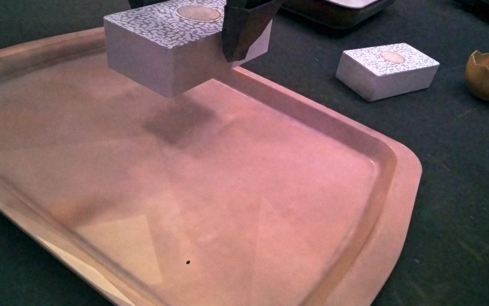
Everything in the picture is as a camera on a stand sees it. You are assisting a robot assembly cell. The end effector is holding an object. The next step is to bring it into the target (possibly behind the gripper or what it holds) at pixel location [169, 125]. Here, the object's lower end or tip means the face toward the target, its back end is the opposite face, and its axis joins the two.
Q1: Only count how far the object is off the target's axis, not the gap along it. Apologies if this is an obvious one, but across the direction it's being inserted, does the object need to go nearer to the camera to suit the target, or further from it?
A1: nearer
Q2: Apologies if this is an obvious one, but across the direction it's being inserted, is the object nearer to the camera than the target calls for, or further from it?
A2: further
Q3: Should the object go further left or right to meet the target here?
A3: left
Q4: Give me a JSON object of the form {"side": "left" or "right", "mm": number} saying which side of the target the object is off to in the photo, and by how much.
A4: {"side": "right", "mm": 10.4}
